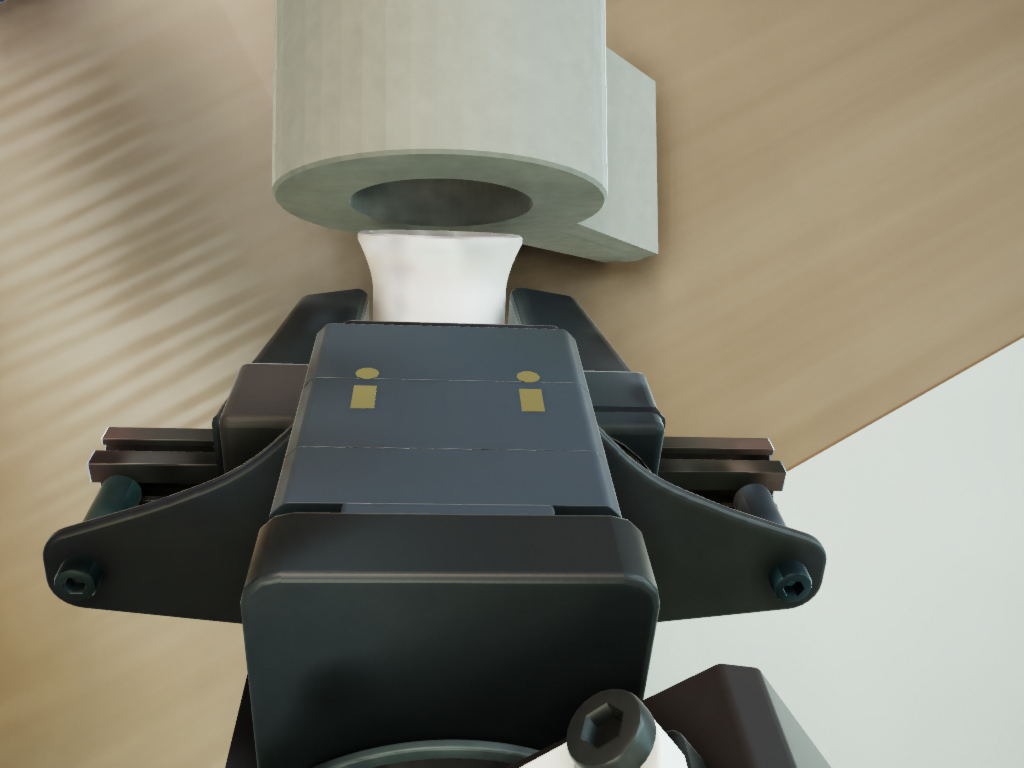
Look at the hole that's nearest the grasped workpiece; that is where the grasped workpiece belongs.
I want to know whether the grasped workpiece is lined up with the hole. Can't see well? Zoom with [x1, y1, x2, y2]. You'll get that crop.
[270, 80, 620, 430]
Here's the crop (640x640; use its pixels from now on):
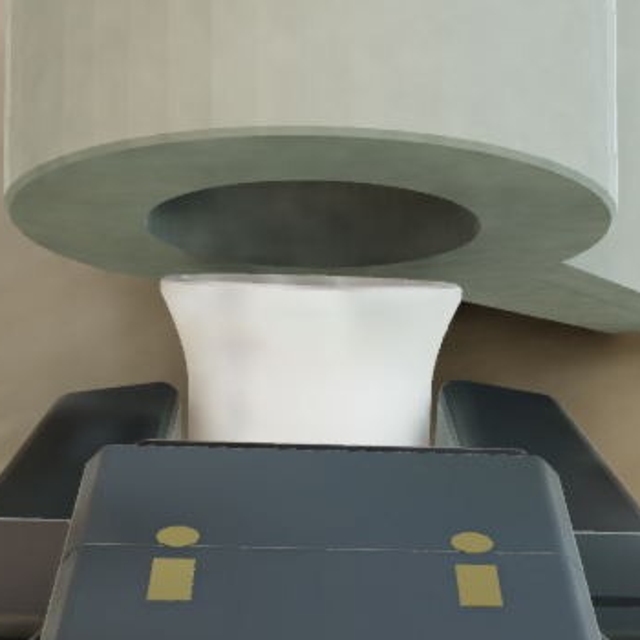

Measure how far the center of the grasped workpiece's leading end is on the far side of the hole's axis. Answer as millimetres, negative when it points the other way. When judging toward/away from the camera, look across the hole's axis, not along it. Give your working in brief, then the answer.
Leading end at [312, 280], hole at [314, 228]
Gap along the axis ≈ 4.5 mm
Pushed straight in, it lands at [312, 234]
Its miss has a component of 6.7 px to the far side
Scale that way ≈ 2.65 px/mm
Offset = 6.7 / 2.65 = 2.5 mm
So: 2.5

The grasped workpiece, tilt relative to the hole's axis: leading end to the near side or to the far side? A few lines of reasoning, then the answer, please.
If it were straight, the grasped workpiece would be seen about 77° from end-on
It's seen about 92° from end-on
Its back end leans 92 - 77 = 15° to the far side, so its leading end points to the near side
So: near side

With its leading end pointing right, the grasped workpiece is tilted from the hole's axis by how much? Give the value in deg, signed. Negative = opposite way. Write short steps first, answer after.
Leading end at [312, 280]
10 mm back along its center line: [310, 382]
If it were straight, that would be at [312, 381]
The difference has a component of 1.7 px left
At about 10.18 px/mm, that's 1.7 / 10.18 = 0.2 mm
Its back end leans asin(0.2 / 10) = 1° that way, so its leading end points right
So: 1
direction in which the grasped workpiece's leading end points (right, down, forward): [0.03, -0.98, -0.19]
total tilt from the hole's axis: 15°
